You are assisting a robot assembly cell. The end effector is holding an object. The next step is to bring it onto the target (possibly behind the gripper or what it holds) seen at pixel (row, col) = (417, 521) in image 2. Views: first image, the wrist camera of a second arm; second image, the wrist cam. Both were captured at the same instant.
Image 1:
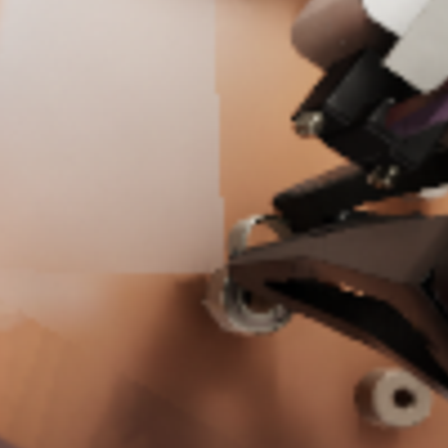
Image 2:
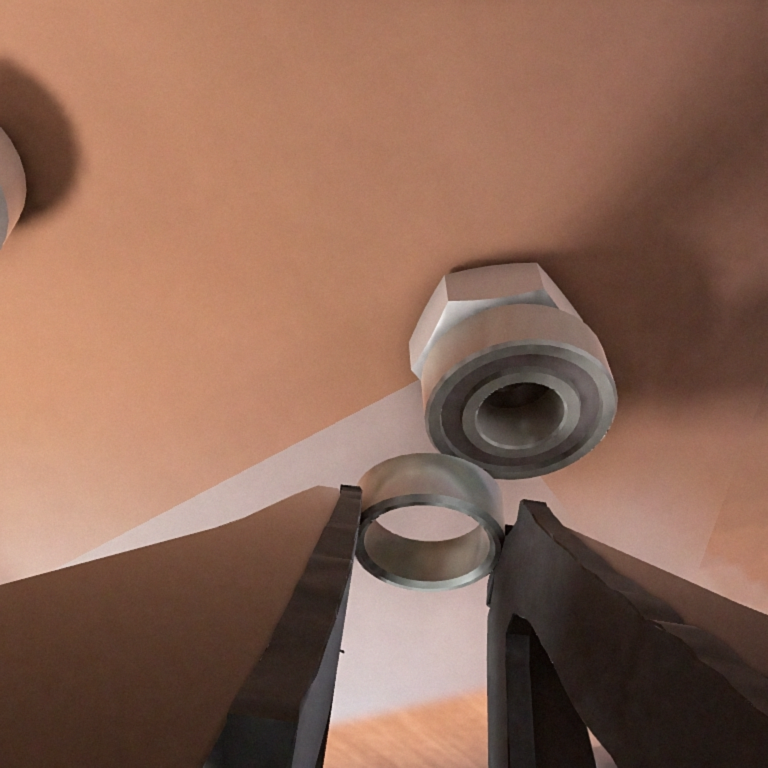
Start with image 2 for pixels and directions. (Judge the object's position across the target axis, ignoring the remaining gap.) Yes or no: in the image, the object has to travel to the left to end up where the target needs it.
No
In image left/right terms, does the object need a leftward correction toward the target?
No
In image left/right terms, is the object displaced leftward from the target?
Yes
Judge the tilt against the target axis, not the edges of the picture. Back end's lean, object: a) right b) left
b
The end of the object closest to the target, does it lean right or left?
It leans right.
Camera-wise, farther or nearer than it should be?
Farther
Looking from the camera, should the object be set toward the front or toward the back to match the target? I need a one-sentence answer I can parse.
It should be set toward the front.
